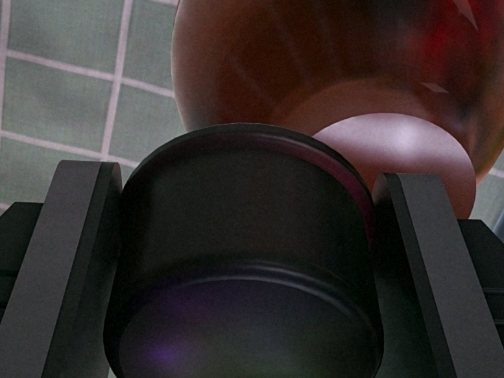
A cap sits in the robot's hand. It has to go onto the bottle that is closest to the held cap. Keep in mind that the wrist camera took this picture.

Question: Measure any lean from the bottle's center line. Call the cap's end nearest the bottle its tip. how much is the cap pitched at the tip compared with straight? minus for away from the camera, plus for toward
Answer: +6°

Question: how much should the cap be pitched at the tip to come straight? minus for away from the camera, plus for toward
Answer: -6°

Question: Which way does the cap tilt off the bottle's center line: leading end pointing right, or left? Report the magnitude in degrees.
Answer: 1° right

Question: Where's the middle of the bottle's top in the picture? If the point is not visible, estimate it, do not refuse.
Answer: x=375, y=199

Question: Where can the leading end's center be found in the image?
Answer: x=245, y=225

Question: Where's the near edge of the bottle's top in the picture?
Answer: x=370, y=112

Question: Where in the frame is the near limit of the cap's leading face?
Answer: x=225, y=121

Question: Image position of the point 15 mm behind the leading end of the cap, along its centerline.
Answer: x=243, y=317

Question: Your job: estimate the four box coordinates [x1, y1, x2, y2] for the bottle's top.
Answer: [276, 112, 475, 274]

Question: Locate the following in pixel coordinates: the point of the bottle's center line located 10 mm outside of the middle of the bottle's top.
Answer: x=387, y=248

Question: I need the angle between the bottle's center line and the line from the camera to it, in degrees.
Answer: 37

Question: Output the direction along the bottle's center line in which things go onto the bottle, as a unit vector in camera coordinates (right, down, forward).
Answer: [0.04, -0.50, 0.86]

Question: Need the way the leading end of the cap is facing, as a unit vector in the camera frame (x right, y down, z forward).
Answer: [0.04, -0.59, 0.81]

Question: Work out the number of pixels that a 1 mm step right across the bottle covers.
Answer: 7.6

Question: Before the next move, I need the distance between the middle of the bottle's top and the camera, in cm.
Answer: 9.2 cm

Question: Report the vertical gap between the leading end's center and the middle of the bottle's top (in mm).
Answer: 3.4

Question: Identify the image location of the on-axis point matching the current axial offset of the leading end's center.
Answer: x=379, y=215

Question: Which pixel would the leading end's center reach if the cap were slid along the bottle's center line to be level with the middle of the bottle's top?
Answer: x=246, y=210
